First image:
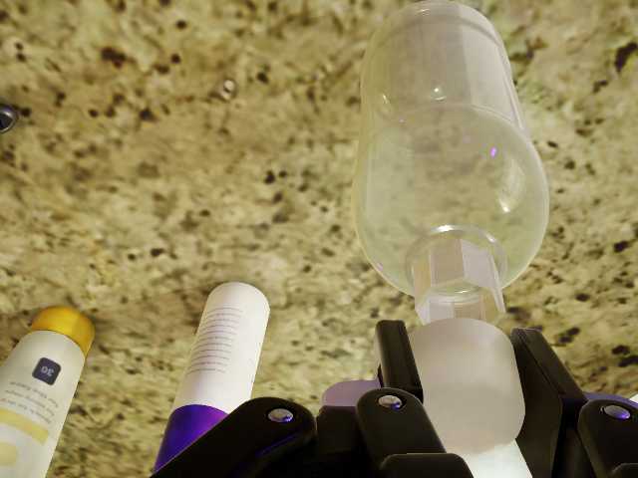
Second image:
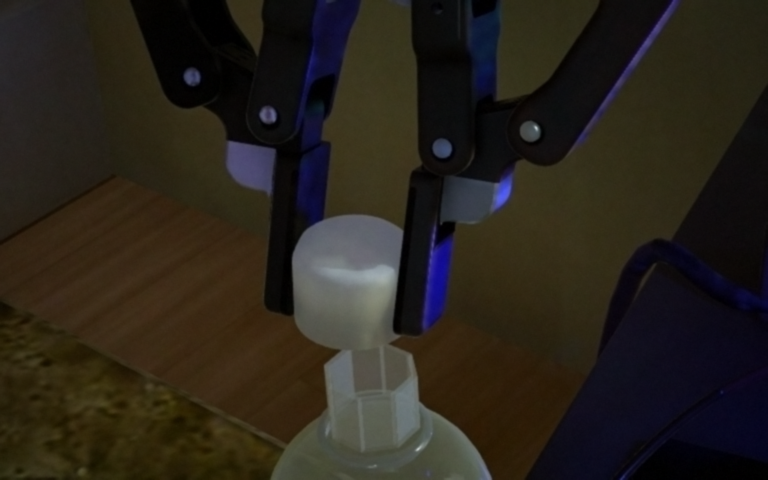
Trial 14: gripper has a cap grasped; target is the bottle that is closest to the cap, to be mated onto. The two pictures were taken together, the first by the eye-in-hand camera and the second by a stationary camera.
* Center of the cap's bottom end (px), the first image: [454, 359]
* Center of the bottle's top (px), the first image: [460, 310]
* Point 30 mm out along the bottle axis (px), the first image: [471, 402]
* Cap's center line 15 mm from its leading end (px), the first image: [461, 409]
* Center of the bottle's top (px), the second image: [370, 370]
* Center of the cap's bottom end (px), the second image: [355, 313]
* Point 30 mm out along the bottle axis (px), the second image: [363, 265]
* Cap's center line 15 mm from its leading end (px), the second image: [352, 260]
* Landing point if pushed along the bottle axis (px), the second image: [359, 370]
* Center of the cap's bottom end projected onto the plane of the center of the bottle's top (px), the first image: [449, 311]
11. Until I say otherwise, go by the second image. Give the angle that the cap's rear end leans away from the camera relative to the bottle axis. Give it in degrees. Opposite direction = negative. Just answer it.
-1
